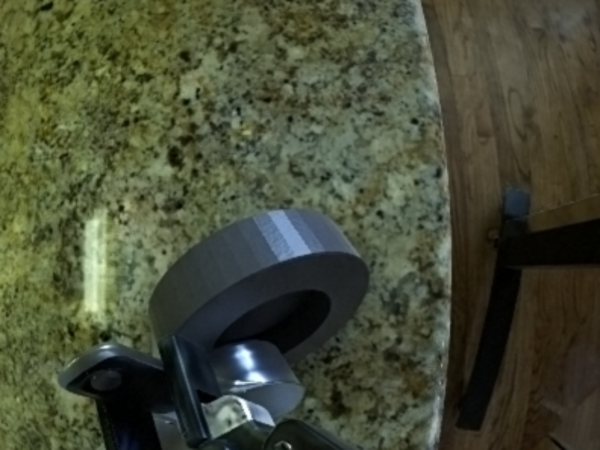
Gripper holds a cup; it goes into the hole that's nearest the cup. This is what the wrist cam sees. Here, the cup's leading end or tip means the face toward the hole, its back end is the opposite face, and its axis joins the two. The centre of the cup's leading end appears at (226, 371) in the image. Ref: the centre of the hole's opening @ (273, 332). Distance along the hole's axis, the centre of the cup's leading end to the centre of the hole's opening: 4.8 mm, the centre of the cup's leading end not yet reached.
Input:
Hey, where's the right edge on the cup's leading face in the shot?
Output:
(276, 347)
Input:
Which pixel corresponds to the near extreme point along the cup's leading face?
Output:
(211, 348)
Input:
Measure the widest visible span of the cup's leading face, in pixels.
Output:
111 px
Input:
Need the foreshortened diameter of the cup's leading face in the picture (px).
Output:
47 px
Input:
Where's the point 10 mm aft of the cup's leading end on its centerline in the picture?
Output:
(233, 388)
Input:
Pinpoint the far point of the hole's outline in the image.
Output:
(280, 355)
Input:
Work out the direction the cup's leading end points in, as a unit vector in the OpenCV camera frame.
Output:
[-0.33, -0.65, 0.68]
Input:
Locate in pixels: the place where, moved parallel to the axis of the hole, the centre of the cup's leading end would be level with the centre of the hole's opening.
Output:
(222, 362)
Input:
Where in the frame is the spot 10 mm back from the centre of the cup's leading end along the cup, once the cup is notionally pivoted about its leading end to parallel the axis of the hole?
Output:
(234, 388)
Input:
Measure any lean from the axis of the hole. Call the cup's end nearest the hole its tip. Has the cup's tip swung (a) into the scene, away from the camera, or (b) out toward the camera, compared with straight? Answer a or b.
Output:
a
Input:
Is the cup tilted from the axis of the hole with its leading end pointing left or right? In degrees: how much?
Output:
0°
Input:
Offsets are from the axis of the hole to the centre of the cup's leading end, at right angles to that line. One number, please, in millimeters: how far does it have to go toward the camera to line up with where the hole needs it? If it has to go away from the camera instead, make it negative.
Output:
+6.6 mm
